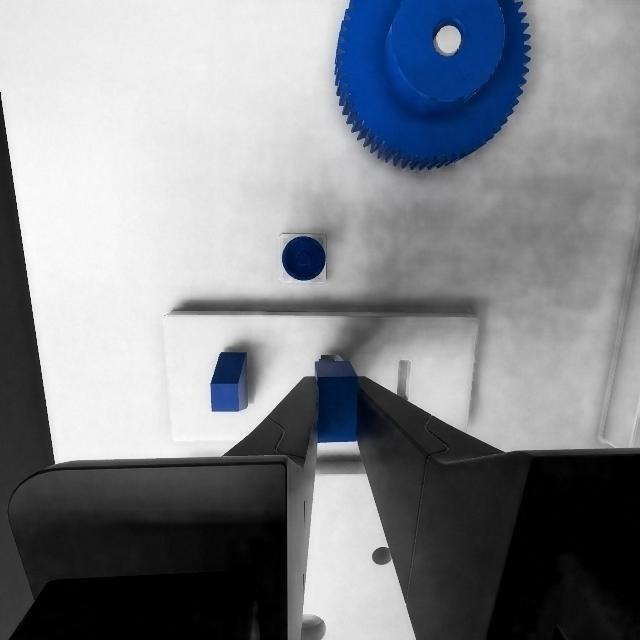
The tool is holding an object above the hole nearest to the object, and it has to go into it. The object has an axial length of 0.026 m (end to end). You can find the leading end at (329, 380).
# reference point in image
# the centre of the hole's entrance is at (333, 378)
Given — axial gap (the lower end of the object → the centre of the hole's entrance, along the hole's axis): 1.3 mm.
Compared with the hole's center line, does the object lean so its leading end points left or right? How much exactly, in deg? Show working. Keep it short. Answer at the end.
Leading end at (329, 380)
20 mm back along its center line: (335, 401)
If it were straight, that would be at (333, 403)
The difference has a component of 1.4 px right
At about 3.15 px/mm, that's 1.4 / 3.15 = 0.4 mm
Its tail end leans asin(0.4 / 20) = 1° that way, so its leading end points left
So: Left, 1°
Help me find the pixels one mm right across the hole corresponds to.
2.6
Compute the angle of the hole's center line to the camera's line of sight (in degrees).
21°
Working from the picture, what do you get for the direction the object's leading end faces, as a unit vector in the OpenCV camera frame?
[-0.07, -0.17, 0.98]
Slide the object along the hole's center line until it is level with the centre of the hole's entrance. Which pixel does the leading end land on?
(328, 378)
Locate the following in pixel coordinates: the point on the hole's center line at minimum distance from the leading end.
(334, 379)
